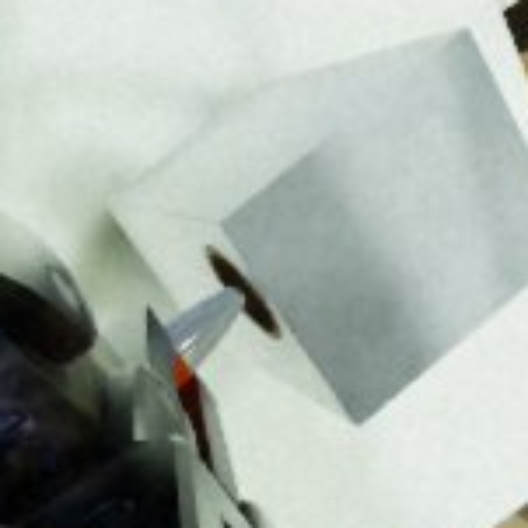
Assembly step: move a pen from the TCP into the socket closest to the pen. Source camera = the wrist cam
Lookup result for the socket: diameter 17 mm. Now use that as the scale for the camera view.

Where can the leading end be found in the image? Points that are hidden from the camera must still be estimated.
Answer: (237, 295)
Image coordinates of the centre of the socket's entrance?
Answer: (242, 293)
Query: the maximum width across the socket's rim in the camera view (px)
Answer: 99 px
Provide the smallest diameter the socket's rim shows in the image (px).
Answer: 20 px
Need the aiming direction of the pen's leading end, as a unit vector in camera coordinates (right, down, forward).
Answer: [0.72, -0.65, 0.25]
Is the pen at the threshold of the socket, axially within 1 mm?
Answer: Yes
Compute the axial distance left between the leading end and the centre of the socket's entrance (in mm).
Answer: 0.9 mm
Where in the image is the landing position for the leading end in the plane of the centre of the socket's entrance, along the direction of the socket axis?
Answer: (241, 291)
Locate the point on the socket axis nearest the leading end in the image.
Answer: (238, 296)
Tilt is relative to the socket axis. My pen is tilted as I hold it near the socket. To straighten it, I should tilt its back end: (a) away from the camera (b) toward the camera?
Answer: a
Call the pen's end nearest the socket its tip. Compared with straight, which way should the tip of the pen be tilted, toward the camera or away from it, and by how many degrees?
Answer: Toward the camera, 9°
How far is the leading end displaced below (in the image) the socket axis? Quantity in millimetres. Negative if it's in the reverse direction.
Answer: -0.3
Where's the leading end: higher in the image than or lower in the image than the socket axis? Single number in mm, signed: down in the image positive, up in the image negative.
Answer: -0.3
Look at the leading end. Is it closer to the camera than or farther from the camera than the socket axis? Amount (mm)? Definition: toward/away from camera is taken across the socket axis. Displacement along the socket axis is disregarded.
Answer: Unclear from this view: probably between 5.0 mm closer and 8.0 mm farther. A closer look or another angle would help.
